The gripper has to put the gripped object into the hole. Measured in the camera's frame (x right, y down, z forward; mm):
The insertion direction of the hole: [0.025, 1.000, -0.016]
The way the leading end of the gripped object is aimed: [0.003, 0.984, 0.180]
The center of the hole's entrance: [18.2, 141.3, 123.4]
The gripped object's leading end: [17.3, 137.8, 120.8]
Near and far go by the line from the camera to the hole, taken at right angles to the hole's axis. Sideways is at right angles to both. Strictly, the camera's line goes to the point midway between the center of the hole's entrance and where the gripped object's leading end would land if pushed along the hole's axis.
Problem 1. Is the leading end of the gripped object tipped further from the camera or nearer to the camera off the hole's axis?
further
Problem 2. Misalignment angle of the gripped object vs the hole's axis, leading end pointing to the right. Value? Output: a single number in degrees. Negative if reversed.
-2.5
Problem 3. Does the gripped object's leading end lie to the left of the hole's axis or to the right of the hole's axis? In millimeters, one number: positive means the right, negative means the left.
-0.5
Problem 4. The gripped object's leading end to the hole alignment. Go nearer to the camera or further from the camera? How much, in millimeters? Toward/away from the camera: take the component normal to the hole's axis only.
further, 2.8 mm
